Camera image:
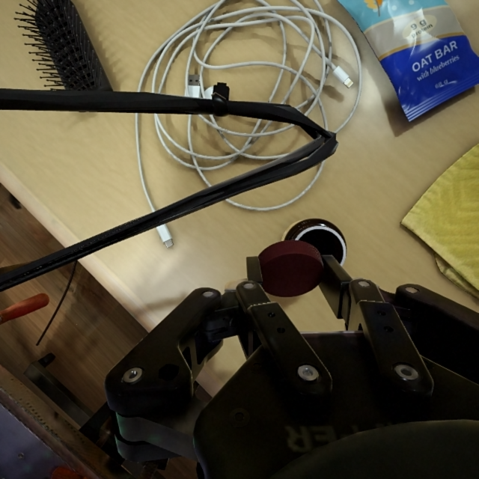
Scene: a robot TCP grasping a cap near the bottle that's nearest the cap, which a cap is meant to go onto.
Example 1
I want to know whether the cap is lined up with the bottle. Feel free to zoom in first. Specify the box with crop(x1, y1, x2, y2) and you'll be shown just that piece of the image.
crop(150, 170, 370, 390)
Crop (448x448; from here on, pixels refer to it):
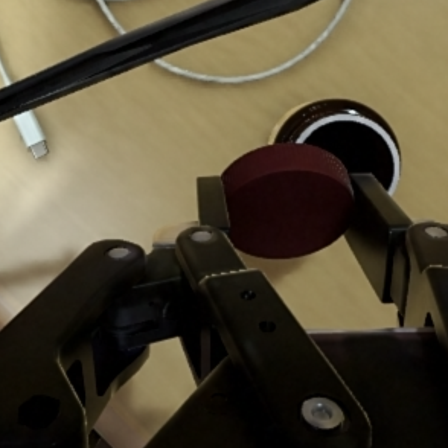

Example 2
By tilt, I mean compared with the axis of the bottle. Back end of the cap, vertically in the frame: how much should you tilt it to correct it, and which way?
38°, up

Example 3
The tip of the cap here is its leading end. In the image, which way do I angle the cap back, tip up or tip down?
Tip down

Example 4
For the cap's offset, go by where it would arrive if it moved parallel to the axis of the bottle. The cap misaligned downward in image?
Yes

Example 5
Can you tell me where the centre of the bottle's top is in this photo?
[344, 168]

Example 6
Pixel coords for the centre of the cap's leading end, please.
[281, 192]

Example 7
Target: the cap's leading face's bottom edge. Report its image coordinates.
[273, 234]

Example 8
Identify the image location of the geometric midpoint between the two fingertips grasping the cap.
[280, 202]

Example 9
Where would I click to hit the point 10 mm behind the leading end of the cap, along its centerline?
[286, 216]

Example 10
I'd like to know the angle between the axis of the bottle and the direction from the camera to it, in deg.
10

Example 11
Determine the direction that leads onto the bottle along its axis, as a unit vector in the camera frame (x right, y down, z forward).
[0.14, -0.05, 0.99]

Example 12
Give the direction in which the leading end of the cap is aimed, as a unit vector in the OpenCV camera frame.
[-0.01, -0.66, 0.75]

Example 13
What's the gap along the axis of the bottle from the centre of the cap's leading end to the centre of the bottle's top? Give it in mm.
Unclear from nearly end-on: roughly 1 to 21 mm. A look from the side would help.

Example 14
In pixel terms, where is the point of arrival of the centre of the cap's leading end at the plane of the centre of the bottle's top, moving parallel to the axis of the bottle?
[279, 186]

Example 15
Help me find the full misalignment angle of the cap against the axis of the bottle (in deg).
39
